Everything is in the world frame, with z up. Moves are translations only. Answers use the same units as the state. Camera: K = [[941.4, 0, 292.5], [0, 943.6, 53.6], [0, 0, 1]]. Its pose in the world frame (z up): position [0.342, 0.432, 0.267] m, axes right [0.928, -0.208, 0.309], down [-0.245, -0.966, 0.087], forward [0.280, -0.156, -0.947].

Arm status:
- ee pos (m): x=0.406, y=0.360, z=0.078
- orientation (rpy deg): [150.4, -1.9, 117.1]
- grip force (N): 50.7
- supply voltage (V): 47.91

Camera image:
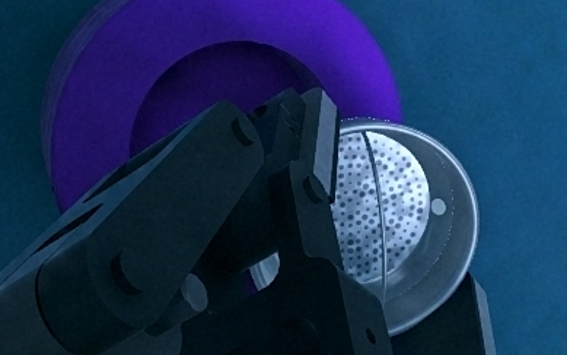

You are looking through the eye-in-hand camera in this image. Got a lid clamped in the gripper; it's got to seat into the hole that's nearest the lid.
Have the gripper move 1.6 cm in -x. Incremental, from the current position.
x=-0.016, y=0.000, z=0.000
